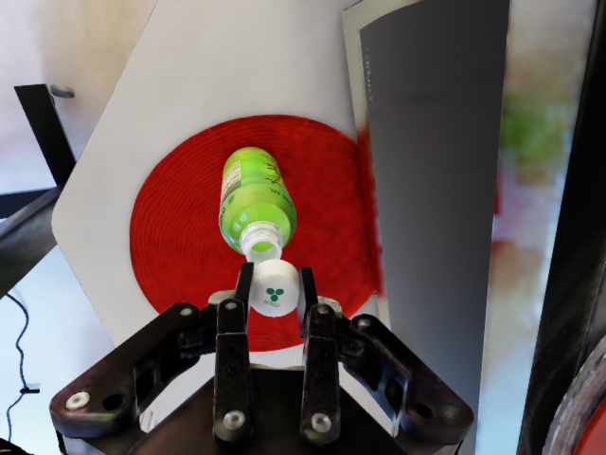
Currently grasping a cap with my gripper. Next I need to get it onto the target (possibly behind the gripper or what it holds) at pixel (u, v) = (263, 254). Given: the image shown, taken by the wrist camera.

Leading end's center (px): x=274, y=279
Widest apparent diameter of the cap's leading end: 49 px
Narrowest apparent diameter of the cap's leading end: 41 px
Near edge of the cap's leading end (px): x=271, y=258
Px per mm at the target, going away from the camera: 1.2
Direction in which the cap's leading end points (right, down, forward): [-0.07, -0.42, 0.91]
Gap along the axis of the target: 33.7 mm
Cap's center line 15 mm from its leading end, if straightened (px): x=277, y=294
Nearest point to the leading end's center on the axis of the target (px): x=268, y=282

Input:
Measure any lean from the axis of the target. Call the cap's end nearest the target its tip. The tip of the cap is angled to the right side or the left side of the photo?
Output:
It is angled to the right side.

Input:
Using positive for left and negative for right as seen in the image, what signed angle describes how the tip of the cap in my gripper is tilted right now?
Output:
-6.7°
